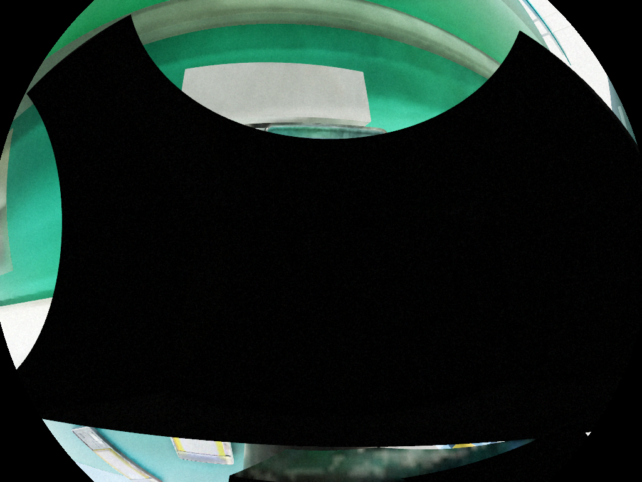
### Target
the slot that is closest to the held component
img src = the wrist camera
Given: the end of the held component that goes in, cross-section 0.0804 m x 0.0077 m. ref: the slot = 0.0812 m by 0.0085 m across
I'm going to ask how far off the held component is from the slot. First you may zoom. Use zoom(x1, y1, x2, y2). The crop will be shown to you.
zoom(170, 0, 500, 330)
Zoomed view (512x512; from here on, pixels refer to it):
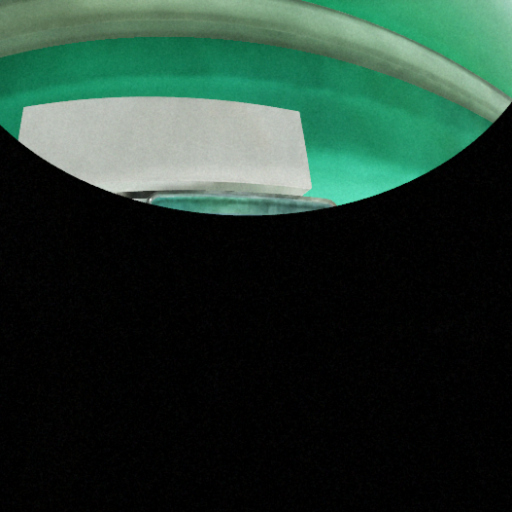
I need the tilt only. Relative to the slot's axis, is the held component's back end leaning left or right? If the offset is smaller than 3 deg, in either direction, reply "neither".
Left
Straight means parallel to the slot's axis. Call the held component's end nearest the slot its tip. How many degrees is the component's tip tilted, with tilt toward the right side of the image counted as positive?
6.4°
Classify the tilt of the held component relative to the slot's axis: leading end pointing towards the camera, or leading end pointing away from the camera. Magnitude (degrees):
1.5 deg towards
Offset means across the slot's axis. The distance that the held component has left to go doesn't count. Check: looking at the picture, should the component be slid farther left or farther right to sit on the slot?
Farther left
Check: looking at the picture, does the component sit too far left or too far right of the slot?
Too far right
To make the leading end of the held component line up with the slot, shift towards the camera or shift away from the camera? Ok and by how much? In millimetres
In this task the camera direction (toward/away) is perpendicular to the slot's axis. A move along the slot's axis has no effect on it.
6.1 mm away
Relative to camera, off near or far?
Near
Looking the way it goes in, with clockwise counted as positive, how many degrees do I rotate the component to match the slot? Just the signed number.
+16.1
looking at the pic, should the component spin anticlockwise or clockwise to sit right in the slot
clockwise
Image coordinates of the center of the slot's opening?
(167, 194)
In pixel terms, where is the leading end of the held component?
(243, 194)
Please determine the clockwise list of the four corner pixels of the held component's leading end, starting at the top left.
(150, 190), (335, 198), (330, 204), (154, 197)
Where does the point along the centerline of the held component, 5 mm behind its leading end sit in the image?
(242, 205)
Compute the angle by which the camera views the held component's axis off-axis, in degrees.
68.2
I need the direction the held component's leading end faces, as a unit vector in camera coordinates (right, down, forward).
[0.04, -0.99, -0.13]
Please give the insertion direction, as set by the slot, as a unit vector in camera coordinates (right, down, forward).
[-0.08, -0.99, -0.11]
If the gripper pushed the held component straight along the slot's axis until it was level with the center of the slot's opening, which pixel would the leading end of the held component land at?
(242, 182)
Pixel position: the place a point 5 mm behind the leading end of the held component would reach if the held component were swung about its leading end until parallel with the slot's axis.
(244, 205)
